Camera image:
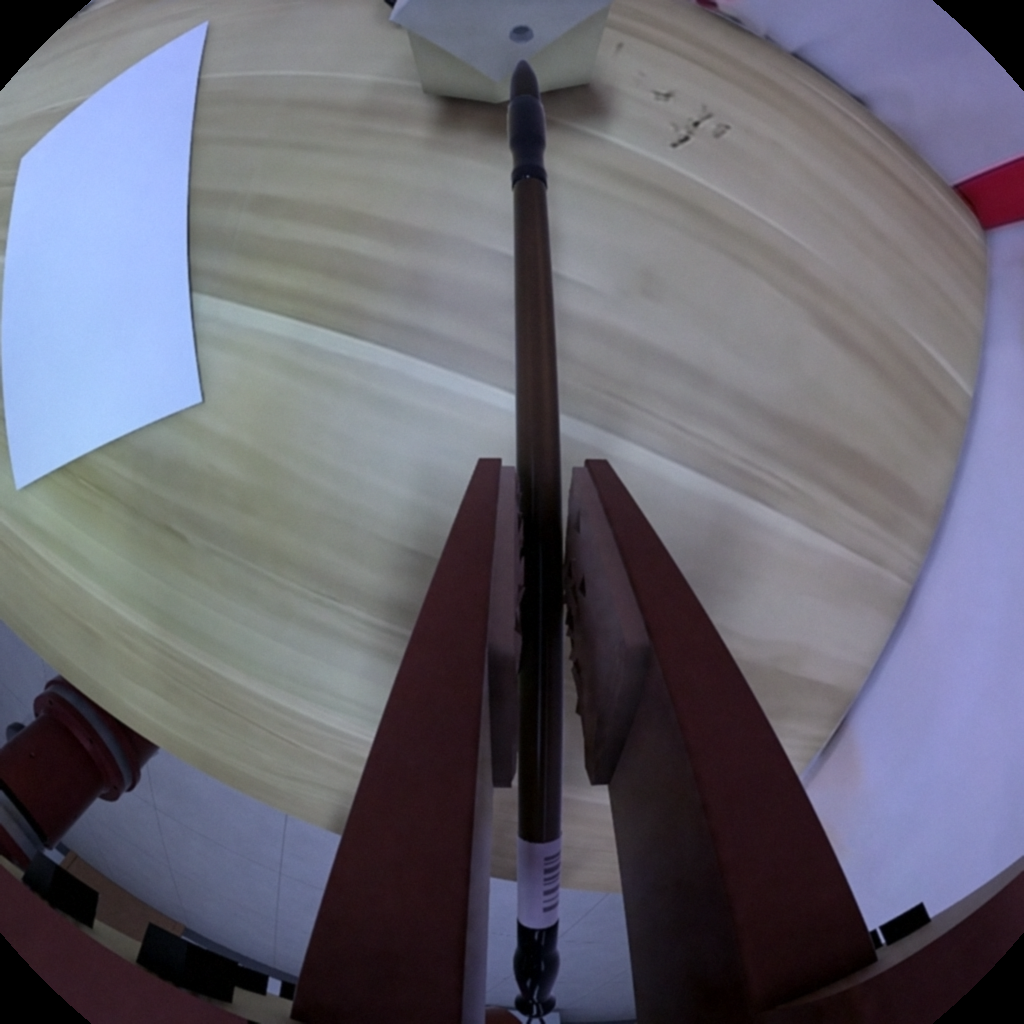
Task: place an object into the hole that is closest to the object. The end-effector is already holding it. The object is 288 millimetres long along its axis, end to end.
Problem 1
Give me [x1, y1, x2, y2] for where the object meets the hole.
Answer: [470, 20, 570, 120]
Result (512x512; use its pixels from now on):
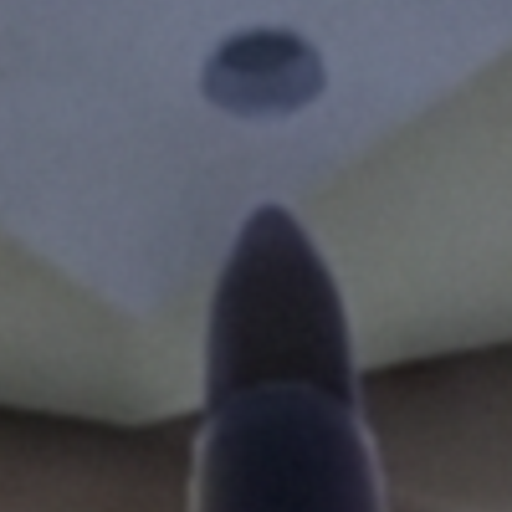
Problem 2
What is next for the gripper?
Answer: Tilt the object's rear end 2 deg to the right, pivoting on its leading end. Move the object 1.0 mm to the right and 2.7 mm toward the viewer. Then slide it straight in.
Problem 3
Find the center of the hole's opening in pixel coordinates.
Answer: (262, 73)
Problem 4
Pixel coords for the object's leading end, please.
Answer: (270, 203)
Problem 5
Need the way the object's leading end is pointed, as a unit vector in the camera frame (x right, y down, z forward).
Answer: [-0.01, -0.99, 0.14]
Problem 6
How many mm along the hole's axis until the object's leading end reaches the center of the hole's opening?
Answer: 18.2 mm
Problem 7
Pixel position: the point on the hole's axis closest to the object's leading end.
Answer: (280, 168)
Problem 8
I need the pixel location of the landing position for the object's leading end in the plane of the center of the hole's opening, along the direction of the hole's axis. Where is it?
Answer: (253, 105)
